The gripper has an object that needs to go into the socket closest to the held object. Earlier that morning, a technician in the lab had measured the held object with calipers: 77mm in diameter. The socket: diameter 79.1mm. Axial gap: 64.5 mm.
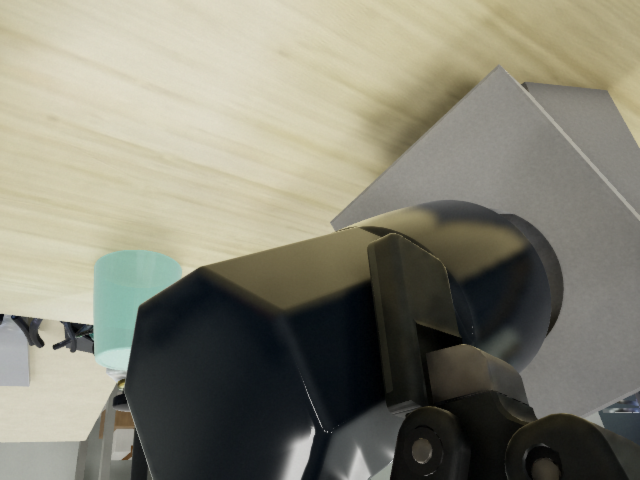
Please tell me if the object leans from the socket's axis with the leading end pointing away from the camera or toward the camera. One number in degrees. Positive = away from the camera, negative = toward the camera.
2
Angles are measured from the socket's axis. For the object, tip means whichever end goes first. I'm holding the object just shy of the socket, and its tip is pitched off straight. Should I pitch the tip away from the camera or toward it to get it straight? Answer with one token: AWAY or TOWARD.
TOWARD
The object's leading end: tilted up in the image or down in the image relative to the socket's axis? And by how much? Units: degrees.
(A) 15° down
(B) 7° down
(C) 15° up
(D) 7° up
D
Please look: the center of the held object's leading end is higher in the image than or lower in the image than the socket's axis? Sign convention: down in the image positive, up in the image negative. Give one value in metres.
0.0034
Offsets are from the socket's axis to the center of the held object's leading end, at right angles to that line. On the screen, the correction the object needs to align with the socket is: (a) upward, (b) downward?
(a) upward
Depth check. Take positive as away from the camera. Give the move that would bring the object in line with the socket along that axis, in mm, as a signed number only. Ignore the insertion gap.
+9.7
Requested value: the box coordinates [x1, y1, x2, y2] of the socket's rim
[410, 208, 563, 362]
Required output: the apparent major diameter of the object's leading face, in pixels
197 px
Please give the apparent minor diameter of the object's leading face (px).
180 px
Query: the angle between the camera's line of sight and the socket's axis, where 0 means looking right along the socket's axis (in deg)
20°
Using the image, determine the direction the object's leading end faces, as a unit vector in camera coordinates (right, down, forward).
[0.56, -0.07, 0.83]
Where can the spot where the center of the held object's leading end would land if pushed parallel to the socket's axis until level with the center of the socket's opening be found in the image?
x=500, y=289
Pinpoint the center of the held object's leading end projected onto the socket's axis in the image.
x=425, y=289
